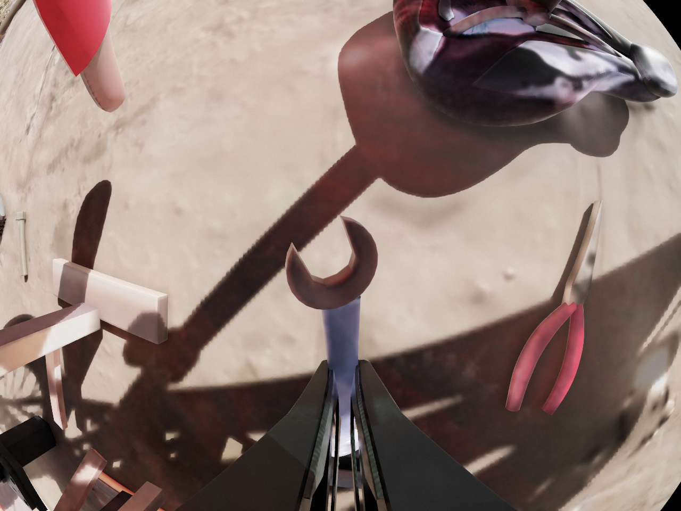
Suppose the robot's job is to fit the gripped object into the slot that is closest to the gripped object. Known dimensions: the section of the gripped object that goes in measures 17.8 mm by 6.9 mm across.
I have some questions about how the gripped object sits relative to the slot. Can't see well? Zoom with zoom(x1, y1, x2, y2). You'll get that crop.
zoom(270, 360, 400, 490)
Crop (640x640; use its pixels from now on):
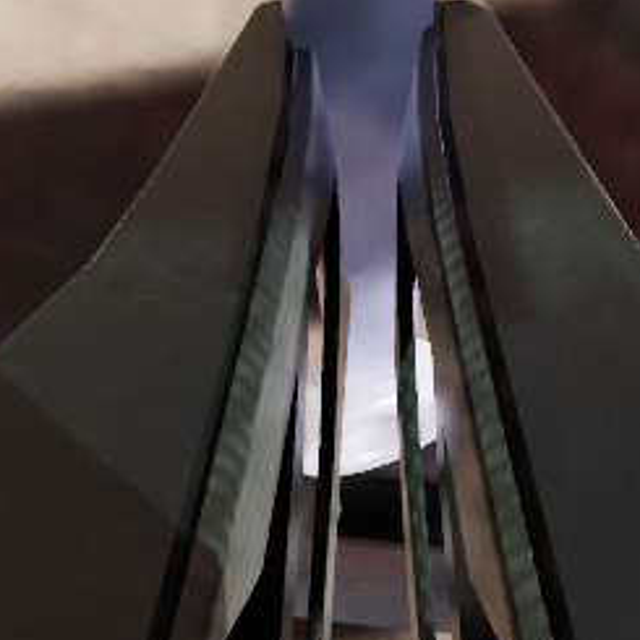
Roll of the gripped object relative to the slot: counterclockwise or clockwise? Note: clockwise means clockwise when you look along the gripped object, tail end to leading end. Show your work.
Across its leading end, its midline runs from [328, 454] to [415, 422]
Matched to the slot, that would run from [325, 433] to [419, 443]
So it's rolled about 29° counterclockwise
=> counterclockwise
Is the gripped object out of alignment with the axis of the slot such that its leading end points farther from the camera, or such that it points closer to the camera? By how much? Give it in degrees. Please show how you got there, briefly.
If it were straight, the gripped object would be seen about 20° from end-on
It's seen about 20° from end-on
Its tail end leans 20 - 20 = 0°
=> 0°
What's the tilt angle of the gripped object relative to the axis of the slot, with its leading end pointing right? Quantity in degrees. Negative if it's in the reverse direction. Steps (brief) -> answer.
Leading end at [372, 438]
50 mm back along its center line: [362, 221]
If it were straight, that would be at [368, 215]
The difference has a component of 6.3 px left
At about 13.3 px/mm, that's 6.3 / 13.3 = 0.5 mm
Its tail end leans asin(0.5 / 50) = 1° that way, so its leading end points right
=> 1
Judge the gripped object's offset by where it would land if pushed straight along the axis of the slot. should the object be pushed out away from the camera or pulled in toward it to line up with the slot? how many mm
pushed out away from the camera, 0.8 mm
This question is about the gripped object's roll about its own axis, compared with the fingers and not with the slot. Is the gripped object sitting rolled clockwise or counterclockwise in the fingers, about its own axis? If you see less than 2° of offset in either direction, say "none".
counterclockwise
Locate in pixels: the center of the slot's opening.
[411, 512]
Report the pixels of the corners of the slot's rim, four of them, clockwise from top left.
[335, 471], [496, 487], [489, 551], [324, 534]
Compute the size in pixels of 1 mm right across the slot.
8.5
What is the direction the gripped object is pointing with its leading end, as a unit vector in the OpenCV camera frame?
[0.03, 0.83, 0.55]
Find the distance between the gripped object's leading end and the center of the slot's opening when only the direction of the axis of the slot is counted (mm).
28.6 mm
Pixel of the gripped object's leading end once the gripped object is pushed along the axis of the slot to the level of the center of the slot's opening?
[373, 517]
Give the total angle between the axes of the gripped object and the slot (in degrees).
1°
